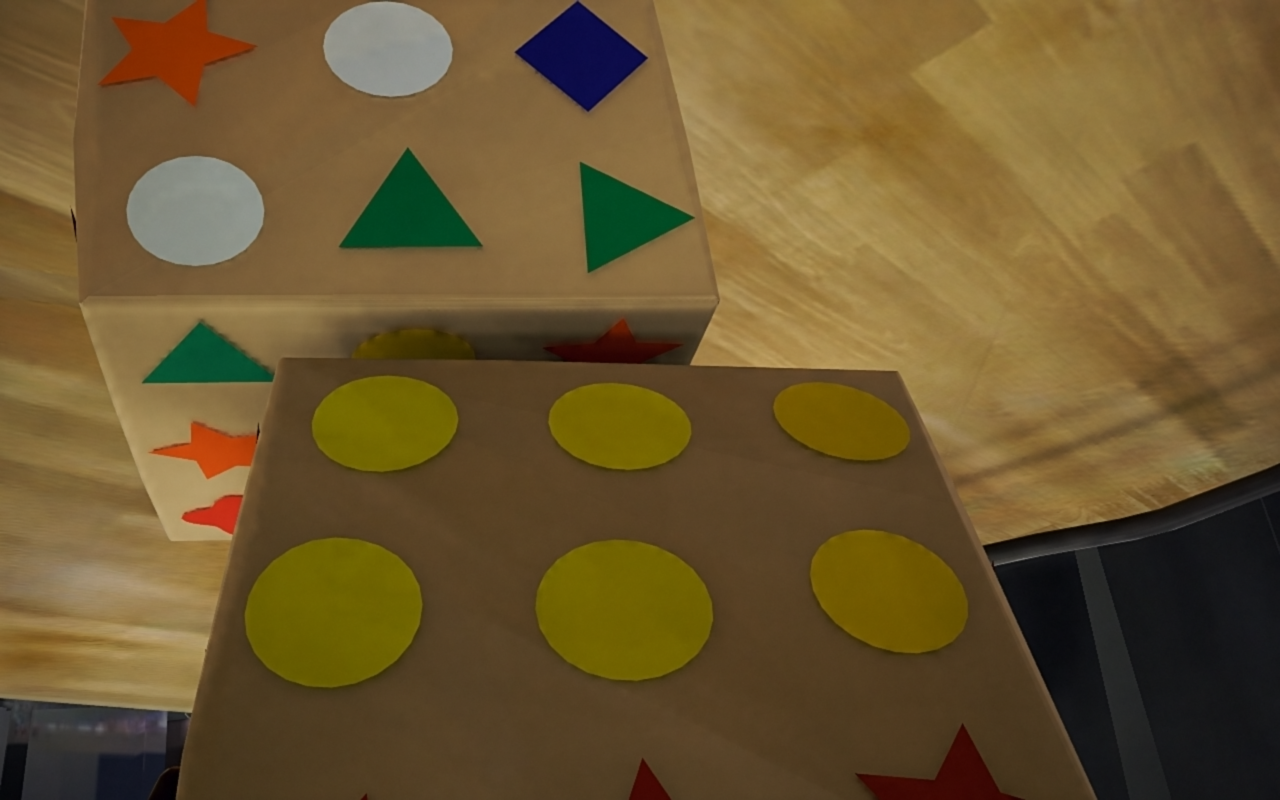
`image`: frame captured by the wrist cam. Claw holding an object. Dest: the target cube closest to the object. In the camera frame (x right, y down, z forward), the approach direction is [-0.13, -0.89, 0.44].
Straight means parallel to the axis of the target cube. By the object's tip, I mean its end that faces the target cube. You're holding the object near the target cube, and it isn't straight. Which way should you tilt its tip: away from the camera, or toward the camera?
toward
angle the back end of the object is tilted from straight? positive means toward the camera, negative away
+21°
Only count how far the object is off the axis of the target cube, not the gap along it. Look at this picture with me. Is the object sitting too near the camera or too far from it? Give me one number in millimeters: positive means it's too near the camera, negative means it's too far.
+2.3 mm
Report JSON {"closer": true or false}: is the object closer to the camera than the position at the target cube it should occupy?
{"closer": true}
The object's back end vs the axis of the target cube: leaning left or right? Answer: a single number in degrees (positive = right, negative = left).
-1
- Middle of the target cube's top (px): [407, 447]
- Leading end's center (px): [575, 561]
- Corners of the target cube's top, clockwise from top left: [65, 310], [725, 312], [611, 529], [167, 550]
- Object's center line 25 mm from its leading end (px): [601, 781]
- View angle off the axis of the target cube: 65 degrees
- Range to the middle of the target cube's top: 12.7 cm
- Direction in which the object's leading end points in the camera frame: [-0.13, -0.67, 0.73]
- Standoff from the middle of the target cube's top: 15.5 mm
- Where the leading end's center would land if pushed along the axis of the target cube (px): [560, 426]
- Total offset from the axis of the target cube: 16.9 mm
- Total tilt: 21 degrees
